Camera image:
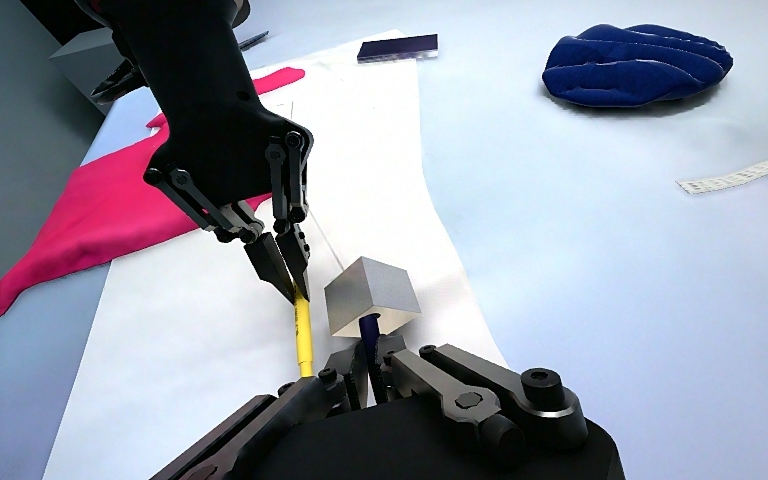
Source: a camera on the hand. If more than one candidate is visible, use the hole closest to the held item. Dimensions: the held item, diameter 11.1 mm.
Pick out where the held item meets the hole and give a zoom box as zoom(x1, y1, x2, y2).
zoom(310, 290, 420, 400)
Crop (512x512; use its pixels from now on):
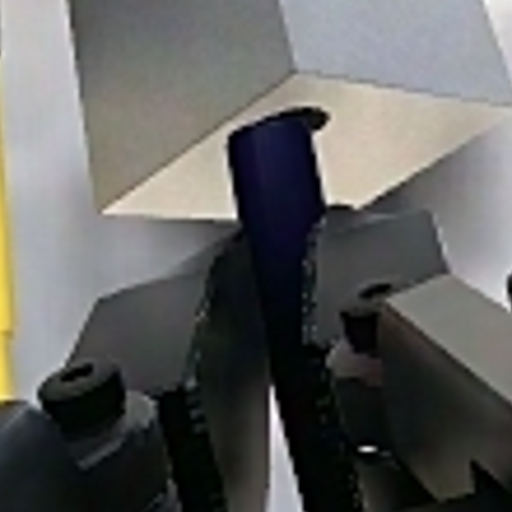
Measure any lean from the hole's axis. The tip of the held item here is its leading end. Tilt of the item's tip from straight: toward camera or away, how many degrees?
Toward, 8°
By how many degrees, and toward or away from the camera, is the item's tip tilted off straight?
8 degrees, toward the camera.
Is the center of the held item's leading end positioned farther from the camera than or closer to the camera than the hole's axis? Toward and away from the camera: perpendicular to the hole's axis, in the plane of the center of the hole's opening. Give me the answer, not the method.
Closer
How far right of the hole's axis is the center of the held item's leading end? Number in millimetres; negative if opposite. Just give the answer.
-3
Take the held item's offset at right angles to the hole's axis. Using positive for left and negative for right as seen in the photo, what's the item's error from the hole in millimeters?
+3 mm
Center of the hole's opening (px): (286, 127)
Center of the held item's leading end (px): (266, 129)
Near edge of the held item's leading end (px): (263, 118)
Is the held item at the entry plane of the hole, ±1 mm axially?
No
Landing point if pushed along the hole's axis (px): (260, 100)
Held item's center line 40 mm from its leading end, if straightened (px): (346, 475)
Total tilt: 8°
